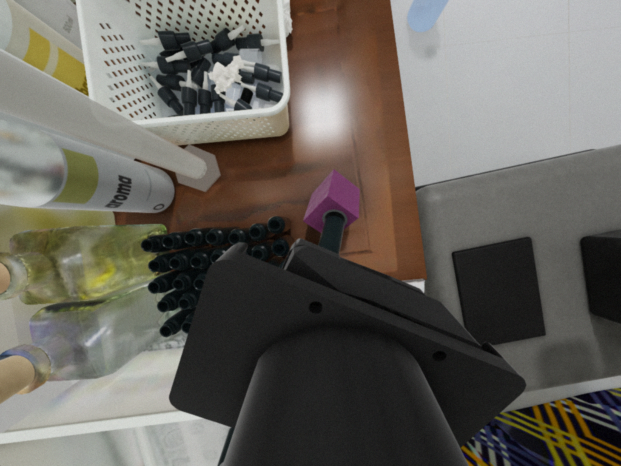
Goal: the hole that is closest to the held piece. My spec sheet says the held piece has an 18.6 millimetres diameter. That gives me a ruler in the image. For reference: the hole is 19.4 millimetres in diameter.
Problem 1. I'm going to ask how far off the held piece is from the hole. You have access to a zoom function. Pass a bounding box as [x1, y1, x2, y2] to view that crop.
[290, 190, 390, 290]
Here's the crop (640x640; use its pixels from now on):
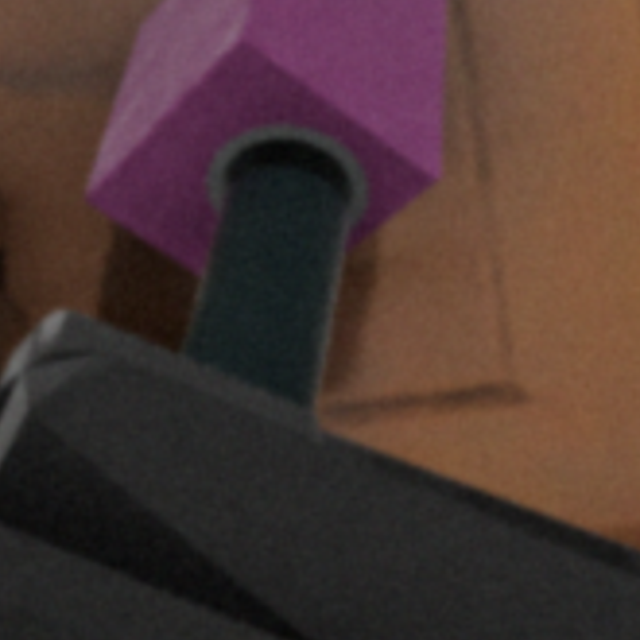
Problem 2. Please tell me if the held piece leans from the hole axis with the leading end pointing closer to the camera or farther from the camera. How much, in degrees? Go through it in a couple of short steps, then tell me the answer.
If it were straight, the held piece would be seen about 41° from end-on
It's seen about 44° from end-on
Its back end leans 44 - 41 = 3° farther from the camera, so its leading end points closer to the camera
Answer: 3° closer
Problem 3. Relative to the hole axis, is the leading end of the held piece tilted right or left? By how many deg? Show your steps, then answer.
Leading end at [286, 209]
30 mm back along its center line: [250, 366]
If it were straight, that would be at [262, 358]
The difference has a component of 10.0 px left
At about 7.68 px/mm, that's 10.0 / 7.68 = 1.3 mm
Its back end leans asin(1.3 / 30) = 2° that way, so its leading end points right
Answer: 2° right
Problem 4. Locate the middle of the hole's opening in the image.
[286, 190]
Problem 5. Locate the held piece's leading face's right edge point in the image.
[349, 221]
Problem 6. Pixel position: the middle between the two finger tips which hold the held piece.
[232, 448]
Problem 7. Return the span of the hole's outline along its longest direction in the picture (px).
131
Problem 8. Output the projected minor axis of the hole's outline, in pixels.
100
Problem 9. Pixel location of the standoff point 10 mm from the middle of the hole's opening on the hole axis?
[279, 234]
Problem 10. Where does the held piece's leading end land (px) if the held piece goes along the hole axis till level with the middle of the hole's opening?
[289, 187]
